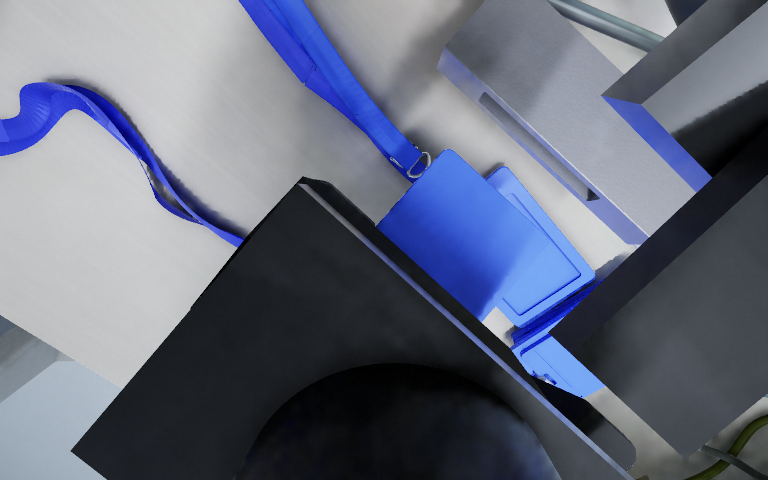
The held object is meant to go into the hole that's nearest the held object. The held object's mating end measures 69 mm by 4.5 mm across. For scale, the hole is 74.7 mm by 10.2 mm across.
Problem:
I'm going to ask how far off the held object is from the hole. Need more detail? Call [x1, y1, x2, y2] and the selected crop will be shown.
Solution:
[370, 60, 650, 340]
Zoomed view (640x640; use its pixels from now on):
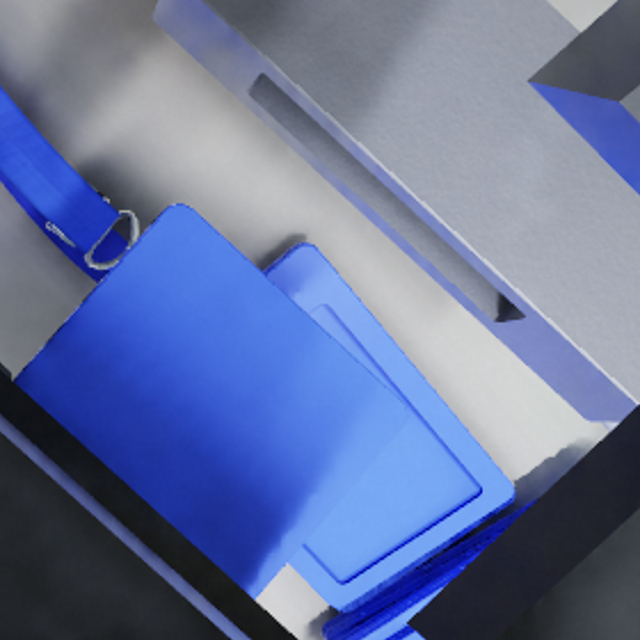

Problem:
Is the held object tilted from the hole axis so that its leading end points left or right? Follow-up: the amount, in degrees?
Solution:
0°

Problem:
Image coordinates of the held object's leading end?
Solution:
(295, 305)

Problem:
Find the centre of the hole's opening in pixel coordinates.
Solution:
(383, 202)

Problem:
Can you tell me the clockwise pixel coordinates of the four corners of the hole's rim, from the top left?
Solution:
(262, 71), (528, 317), (495, 323), (245, 92)

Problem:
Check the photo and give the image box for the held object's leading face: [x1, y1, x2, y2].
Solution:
[180, 200, 410, 406]

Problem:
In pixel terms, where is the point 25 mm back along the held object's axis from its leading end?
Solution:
(218, 393)

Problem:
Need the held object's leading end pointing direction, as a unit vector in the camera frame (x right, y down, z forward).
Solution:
[0.66, -0.75, 0.02]

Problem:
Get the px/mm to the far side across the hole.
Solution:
2.5

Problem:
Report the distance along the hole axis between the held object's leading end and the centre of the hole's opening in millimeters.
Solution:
28.4 mm

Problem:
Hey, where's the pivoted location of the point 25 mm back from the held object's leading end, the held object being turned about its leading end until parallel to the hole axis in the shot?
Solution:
(217, 393)

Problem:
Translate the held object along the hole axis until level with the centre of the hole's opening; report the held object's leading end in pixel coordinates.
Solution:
(383, 207)
